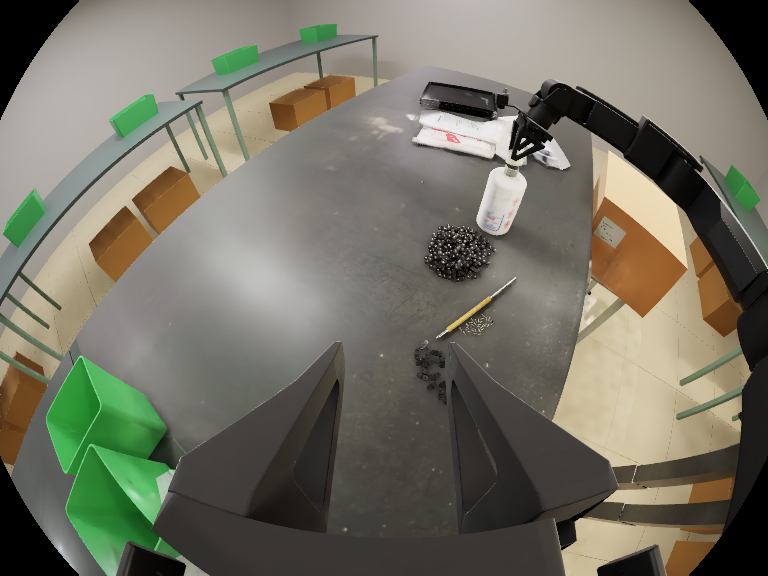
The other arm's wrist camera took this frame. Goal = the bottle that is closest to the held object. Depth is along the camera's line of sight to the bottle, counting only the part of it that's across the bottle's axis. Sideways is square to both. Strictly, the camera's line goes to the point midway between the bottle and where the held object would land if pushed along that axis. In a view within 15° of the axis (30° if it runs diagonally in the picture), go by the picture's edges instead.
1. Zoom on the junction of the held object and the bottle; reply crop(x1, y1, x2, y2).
crop(450, 110, 550, 210)
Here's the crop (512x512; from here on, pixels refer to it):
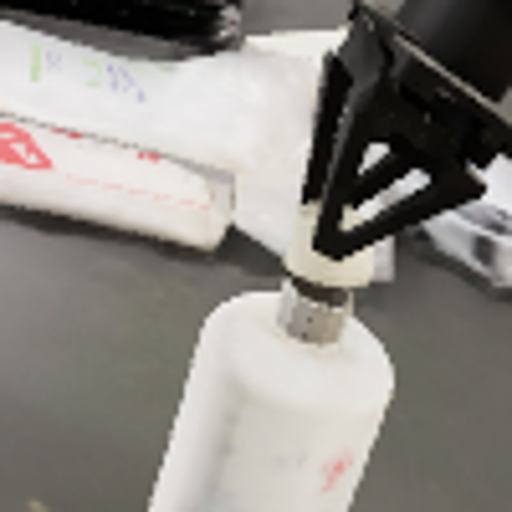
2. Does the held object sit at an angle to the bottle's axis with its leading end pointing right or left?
right
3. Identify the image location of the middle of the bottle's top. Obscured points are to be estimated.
(319, 288)
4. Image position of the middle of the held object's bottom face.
(327, 269)
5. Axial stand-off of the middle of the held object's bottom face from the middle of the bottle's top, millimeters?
Can't tell exactly from this far: about 0 to 18 mm. A closer look would settle it.
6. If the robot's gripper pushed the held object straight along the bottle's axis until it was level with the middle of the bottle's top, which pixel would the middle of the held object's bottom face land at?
(323, 284)
